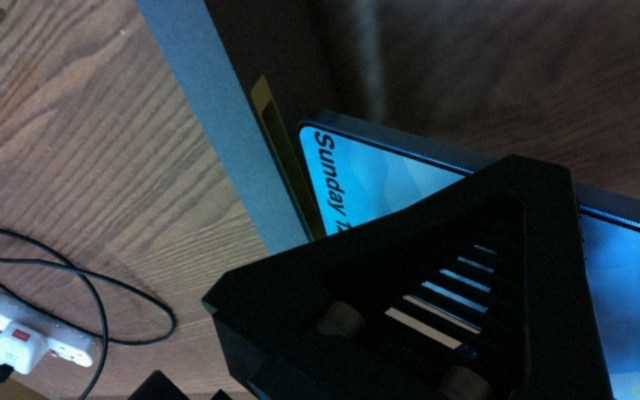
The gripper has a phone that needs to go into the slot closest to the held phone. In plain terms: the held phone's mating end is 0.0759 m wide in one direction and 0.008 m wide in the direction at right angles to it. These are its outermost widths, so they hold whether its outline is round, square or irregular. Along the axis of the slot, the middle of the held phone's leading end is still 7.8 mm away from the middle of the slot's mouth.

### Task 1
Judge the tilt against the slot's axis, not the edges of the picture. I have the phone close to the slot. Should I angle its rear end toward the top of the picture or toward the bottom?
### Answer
Top
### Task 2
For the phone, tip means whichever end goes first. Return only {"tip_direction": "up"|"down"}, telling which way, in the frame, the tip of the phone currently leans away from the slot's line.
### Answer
{"tip_direction": "up"}
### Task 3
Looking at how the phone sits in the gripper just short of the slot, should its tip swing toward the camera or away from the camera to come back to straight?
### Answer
Its tip should swing 12° toward the camera.
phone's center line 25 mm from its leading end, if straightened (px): (381, 189)
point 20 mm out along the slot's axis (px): (348, 189)
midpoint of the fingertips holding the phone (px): (519, 266)
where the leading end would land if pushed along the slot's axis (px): (300, 189)
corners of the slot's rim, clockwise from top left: (271, 98), (329, 245), (323, 262), (260, 114)
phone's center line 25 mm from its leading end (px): (372, 211)
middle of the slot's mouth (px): (300, 189)
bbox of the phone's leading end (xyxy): [292, 113, 338, 249]
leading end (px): (318, 189)
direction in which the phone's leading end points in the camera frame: [-0.77, -0.33, 0.54]
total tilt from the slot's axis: 22°
